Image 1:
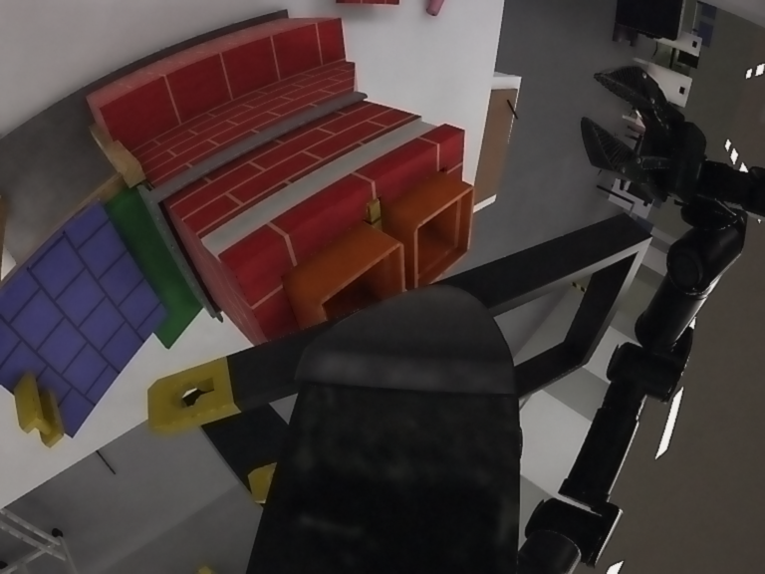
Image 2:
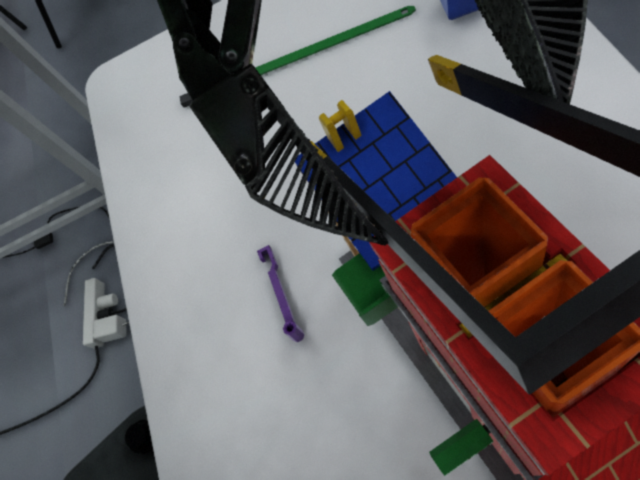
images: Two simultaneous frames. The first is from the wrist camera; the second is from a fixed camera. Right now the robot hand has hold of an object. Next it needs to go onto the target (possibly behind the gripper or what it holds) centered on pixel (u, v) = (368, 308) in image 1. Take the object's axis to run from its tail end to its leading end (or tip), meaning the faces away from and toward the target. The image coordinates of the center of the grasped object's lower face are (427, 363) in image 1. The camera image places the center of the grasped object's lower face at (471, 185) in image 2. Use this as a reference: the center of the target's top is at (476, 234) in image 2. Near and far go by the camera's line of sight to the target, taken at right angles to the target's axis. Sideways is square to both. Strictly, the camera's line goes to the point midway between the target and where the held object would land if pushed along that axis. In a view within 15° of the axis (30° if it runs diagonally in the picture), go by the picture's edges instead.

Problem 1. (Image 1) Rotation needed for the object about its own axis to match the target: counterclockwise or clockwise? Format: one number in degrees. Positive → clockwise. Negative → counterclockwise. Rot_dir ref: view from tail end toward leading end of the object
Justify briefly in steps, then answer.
Across its leading end, its midline runs from (207, 441) to (595, 287)
Matched to the target, that would run from (207, 440) to (595, 288)
So it's rolled about 0°
Final answer: 0
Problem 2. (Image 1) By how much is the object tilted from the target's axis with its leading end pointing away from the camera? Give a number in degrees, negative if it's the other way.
+12
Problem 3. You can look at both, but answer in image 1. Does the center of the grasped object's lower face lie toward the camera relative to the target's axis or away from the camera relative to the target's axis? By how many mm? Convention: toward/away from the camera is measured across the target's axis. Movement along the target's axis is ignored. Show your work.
Image 1: leading end at (427, 363), target at (368, 308)
Image 2: leading end at (471, 185), target at (476, 234)
Let g be the gap along the axis, d the offset away from image 1's camera, and s the offset downward in image 1
s ≈ 3.4 mm
In image 1 it looks 26.3 mm out along the axis: 0.86 g + 0.5 d - 0.01 s = 26.3
In image 2 it looks 18.2 mm out along the axis: 0.41 g - 0.81 d + 0.41 s = 18.2
Solving: g = 33.0 mm, d = -4.1 mm
Final answer: toward, 4.1 mm
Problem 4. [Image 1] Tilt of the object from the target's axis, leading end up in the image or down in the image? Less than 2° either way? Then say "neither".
up
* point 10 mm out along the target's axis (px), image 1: (387, 322)
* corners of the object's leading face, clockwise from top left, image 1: (144, 383), (624, 211), (570, 341), (250, 474)
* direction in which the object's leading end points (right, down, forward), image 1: [-0.37, -0.65, 0.66]
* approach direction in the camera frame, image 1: [-0.72, -0.48, 0.50]
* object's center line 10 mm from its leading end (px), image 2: (463, 164)
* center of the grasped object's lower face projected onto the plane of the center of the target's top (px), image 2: (473, 222)
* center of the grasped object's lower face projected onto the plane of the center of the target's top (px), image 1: (358, 312)
